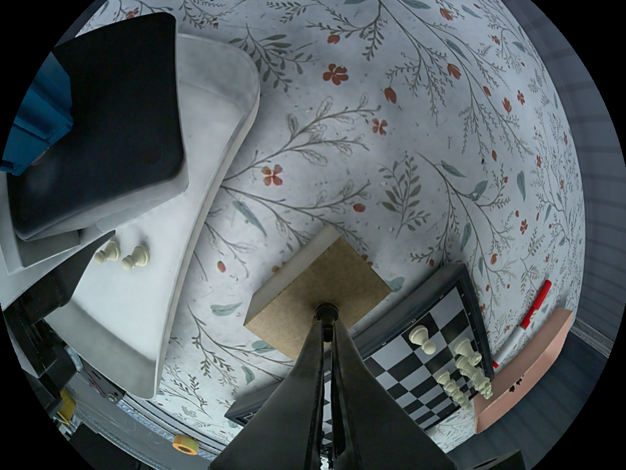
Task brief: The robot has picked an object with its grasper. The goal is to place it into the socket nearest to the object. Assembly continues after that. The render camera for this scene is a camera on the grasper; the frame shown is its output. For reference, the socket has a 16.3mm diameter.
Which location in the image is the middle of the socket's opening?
(326, 322)
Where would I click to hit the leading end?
(327, 311)
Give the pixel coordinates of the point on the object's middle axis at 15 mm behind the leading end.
(327, 327)
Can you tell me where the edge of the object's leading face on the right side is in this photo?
(338, 308)
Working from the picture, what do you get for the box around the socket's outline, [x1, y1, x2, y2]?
[311, 309, 341, 333]
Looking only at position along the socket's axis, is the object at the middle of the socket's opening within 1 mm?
Yes
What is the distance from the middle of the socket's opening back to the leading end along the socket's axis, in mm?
0.8
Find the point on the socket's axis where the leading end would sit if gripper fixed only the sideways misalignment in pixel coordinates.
(326, 323)
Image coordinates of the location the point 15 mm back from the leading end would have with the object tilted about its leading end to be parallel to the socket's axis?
(331, 328)
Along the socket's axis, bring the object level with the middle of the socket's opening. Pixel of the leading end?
(326, 310)
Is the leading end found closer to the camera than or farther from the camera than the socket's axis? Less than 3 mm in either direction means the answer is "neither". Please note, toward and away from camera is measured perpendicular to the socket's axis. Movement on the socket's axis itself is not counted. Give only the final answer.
Closer
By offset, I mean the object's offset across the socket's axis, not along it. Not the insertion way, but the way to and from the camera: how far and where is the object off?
7.7 mm too close to the camera
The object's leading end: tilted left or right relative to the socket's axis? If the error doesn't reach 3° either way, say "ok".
Right
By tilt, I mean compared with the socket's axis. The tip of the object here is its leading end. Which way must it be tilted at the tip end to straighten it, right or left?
left
